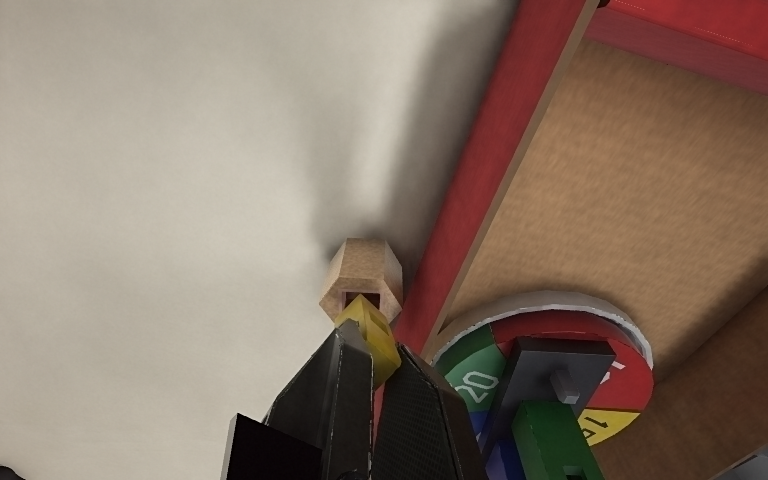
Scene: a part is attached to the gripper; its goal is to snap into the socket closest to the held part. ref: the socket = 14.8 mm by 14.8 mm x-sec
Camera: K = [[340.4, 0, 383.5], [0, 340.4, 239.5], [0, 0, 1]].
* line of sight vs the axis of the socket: 43.3°
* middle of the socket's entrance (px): (360, 306)
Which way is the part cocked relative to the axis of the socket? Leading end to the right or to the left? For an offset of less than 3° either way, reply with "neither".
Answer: left
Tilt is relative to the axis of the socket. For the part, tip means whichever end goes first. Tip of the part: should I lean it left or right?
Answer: Right.
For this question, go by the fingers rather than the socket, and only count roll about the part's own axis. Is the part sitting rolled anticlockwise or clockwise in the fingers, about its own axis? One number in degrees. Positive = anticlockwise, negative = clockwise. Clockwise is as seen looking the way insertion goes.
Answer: -15.0
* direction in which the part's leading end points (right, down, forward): [-0.12, -0.12, 0.99]
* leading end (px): (360, 318)
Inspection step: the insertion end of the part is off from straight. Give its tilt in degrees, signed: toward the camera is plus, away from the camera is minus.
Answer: -25.6°
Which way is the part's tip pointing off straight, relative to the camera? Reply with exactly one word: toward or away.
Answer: away
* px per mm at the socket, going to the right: 2.5
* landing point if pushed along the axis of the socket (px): (361, 307)
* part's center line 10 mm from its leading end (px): (362, 328)
